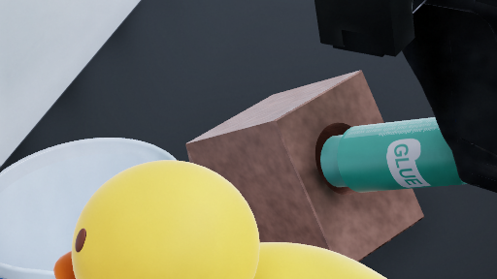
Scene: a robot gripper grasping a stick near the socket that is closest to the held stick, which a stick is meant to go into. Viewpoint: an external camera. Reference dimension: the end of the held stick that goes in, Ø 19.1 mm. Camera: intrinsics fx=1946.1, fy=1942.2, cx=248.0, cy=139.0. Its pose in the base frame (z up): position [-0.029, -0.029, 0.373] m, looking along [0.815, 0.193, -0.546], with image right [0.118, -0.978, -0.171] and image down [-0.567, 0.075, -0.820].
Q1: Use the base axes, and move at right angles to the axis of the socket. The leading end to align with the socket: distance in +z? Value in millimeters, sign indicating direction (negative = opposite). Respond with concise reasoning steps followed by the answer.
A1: Move down in the image ≈ -0.4 mm, along [-0.54, -0.15, -0.83]
Move away from the camera ≈ 8.1 mm, along [0.71, -0.61, -0.35]
z: -0.4 × -0.83 + 8.1 × -0.35 = -2.5 mm
Answer: -2.5
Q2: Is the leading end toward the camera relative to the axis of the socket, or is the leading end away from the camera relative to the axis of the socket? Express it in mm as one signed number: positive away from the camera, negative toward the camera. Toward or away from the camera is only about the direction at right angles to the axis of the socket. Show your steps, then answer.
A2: Leading end at [338, 161], socket at [342, 158]
Gap along the axis ≈ 6.4 mm
Pushed straight in, it lands at [323, 164]
Its miss has a component of 20.4 px toward the camera
Scale that way ≈ 2.5 px/mm
Offset = 20.4 / 2.5 = 8.2 mm
Answer: -8.2
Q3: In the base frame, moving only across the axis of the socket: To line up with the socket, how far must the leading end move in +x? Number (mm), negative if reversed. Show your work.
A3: Move down in the image ≈ -0.4 mm, along [-0.54, -0.15, -0.83]
Move away from the camera ≈ 8.1 mm, along [0.71, -0.61, -0.35]
x: -0.4 × -0.54 + 8.1 × 0.71 = 6.0 mm
Answer: 6.0
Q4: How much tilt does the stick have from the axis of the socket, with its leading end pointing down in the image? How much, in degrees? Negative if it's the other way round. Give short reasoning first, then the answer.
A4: Leading end at [338, 161]
30 mm back along its center line: [418, 153]
If it were straight, that would be at [410, 144]
The difference has a component of 10.6 px down in the image
At about 3.59 px/mm, that's 10.6 / 3.59 = 3.0 mm
Its rear end leans asin(3.0 / 30) = 6° that way, so its leading end points up in the image
Answer: -6
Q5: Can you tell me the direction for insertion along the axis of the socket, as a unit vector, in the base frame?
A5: [0.45, 0.78, -0.44]
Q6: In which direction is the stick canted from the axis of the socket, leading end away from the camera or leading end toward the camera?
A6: Toward
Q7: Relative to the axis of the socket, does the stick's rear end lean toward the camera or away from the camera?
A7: Away
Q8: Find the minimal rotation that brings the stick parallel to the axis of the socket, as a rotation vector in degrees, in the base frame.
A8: [-7, 3, -2]
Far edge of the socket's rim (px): [368, 152]
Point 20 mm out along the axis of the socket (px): [389, 147]
